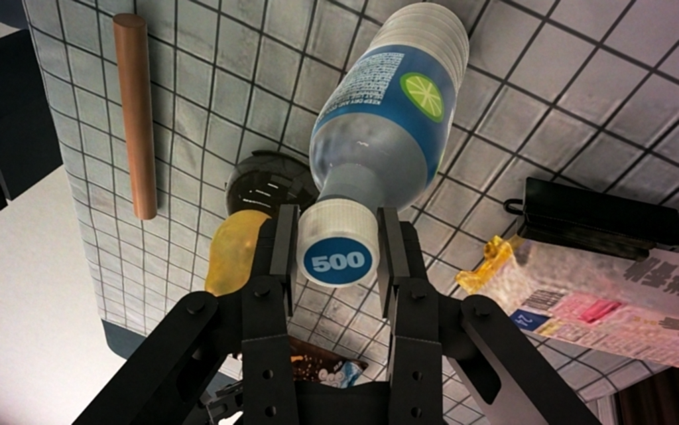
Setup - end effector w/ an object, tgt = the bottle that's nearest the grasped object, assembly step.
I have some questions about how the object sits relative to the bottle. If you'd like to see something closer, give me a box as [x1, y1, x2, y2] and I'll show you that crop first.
[280, 180, 420, 320]
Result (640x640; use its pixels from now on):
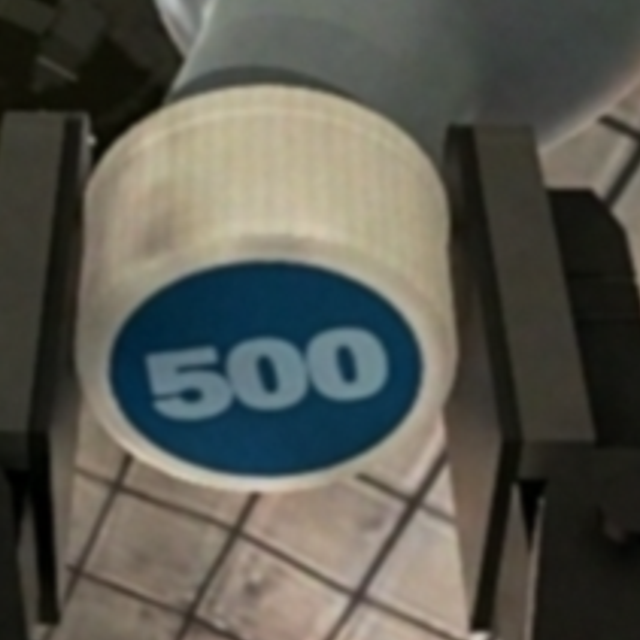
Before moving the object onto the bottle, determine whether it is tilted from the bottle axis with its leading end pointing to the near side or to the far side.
far side
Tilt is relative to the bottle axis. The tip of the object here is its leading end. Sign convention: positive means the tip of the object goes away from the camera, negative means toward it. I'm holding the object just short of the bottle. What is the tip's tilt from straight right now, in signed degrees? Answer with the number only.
7
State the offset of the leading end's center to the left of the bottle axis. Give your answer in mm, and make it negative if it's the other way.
-0.2
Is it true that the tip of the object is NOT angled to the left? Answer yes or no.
no
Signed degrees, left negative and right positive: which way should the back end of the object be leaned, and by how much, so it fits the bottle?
-17°
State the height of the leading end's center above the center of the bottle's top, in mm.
6.3 mm
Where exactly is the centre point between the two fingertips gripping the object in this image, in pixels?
[265, 247]
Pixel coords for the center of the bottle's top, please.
[284, 179]
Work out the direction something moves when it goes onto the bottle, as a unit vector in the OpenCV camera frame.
[0.31, -0.63, 0.71]
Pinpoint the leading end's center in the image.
[265, 227]
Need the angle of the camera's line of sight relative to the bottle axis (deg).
45 degrees
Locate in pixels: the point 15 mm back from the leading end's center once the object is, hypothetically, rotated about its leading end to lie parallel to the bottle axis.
[206, 350]
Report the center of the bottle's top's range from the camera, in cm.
17.4 cm
